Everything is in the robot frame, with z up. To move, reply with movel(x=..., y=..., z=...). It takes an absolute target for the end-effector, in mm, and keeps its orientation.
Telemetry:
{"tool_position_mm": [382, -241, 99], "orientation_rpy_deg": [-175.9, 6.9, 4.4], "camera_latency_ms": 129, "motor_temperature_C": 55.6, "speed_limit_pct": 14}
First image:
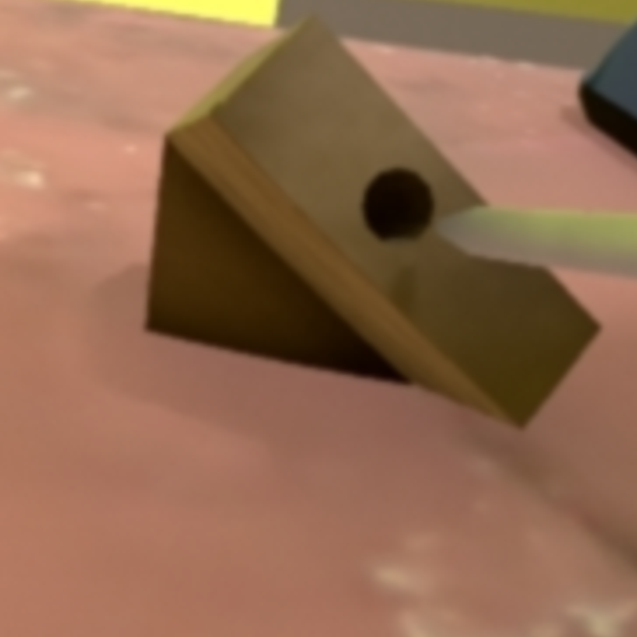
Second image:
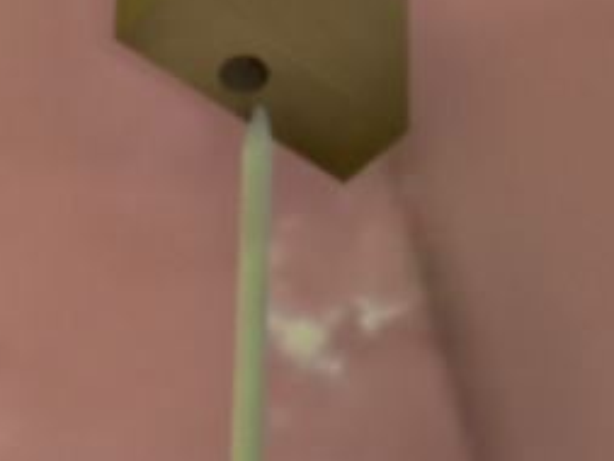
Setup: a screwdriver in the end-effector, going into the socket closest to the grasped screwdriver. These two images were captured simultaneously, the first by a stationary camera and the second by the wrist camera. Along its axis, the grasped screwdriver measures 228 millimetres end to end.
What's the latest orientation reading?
[-175.9, 6.9, 4.4]
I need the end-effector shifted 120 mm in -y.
movel(x=382, y=-361, z=99)
